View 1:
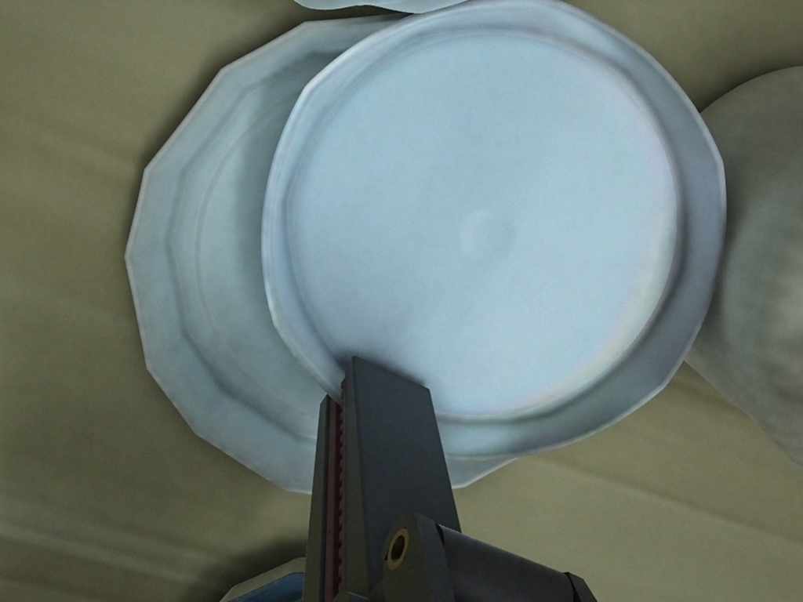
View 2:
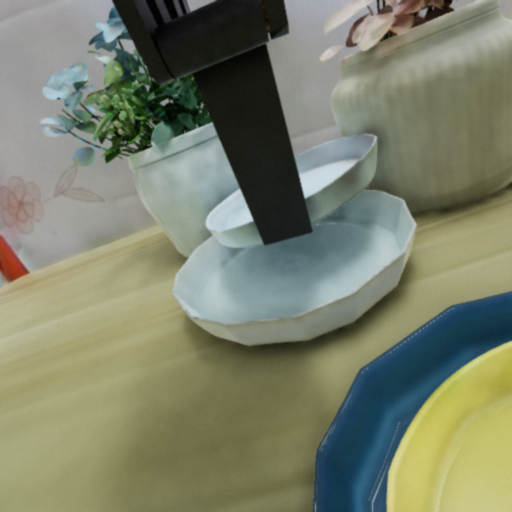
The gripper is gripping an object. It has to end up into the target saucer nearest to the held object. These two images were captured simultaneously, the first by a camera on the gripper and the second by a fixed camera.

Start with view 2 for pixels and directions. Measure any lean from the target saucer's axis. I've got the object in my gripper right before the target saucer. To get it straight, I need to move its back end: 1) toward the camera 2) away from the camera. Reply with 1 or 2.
1
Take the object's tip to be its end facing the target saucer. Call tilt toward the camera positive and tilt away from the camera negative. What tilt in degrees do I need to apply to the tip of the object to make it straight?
-2°
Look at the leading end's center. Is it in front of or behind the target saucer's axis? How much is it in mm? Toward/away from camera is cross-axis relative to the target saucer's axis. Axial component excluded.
behind, 23 mm
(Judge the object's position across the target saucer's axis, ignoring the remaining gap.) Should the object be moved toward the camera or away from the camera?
toward the camera
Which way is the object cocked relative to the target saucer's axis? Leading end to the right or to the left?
right
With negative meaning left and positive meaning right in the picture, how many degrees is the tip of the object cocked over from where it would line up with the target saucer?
8°
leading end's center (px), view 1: [485, 234]
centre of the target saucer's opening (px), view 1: [393, 281]
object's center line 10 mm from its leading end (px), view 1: [491, 240]
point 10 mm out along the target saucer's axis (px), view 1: [399, 293]
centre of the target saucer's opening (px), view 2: [282, 239]
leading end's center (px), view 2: [293, 202]
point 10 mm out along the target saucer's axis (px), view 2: [277, 224]
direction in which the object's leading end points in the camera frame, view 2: [0.47, 0.79, 0.38]
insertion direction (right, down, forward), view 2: [0.34, 0.83, 0.44]
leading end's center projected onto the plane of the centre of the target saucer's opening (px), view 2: [298, 218]
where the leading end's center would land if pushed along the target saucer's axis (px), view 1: [475, 224]
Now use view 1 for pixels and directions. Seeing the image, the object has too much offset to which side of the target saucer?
The right
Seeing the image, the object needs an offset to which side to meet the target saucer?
The left
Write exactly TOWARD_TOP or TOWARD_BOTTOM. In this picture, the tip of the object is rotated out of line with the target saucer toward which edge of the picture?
TOWARD_BOTTOM
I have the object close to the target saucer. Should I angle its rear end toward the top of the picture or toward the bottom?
Bottom
